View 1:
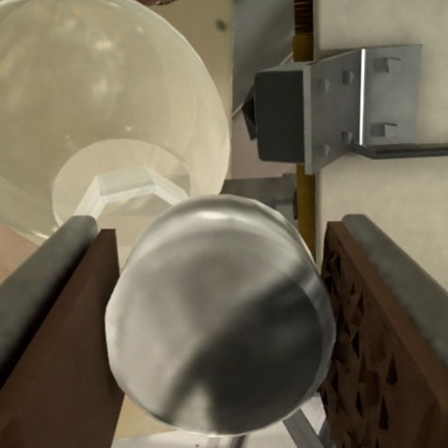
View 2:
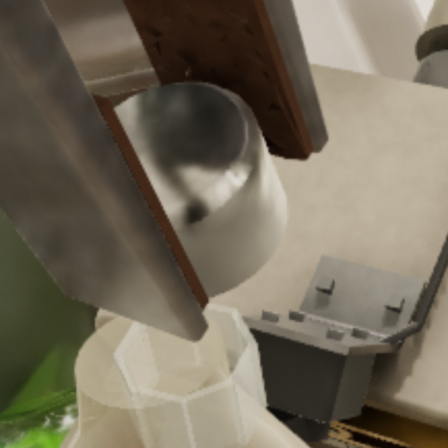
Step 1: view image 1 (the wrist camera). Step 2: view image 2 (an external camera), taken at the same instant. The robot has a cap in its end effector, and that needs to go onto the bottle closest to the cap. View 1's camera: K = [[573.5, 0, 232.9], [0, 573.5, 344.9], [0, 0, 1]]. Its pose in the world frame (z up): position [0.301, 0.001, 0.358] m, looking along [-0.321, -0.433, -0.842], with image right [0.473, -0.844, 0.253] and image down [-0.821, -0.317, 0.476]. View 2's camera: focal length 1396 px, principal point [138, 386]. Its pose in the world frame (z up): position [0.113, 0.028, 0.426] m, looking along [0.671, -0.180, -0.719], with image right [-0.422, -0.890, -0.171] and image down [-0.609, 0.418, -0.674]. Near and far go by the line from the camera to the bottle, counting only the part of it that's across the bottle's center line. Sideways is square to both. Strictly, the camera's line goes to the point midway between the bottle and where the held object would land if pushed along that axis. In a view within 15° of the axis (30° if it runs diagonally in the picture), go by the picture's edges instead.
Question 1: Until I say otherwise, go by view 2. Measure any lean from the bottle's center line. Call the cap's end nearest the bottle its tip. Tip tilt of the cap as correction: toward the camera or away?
As correction, the tip should be tilted 9° toward the camera.

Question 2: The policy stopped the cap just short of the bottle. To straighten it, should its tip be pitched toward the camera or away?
Its tip should be pitched toward the camera.

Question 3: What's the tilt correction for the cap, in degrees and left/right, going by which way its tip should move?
10° left

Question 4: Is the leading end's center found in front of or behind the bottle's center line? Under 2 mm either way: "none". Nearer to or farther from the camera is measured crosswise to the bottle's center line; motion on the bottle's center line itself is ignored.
behind

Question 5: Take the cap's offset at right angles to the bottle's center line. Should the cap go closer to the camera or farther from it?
Closer

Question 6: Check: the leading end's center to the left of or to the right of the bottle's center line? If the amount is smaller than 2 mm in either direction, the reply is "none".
right
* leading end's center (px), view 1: [220, 290]
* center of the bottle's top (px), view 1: [144, 252]
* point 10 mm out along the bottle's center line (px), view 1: [151, 272]
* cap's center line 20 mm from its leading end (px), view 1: [220, 350]
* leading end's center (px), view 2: [198, 226]
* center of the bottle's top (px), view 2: [184, 348]
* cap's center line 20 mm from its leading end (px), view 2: [161, 147]
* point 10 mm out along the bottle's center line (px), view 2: [176, 306]
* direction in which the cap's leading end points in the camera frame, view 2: [0.32, 0.51, 0.80]
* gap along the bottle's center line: 20 mm
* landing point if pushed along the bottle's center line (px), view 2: [214, 312]
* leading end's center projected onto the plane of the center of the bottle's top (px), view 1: [195, 247]
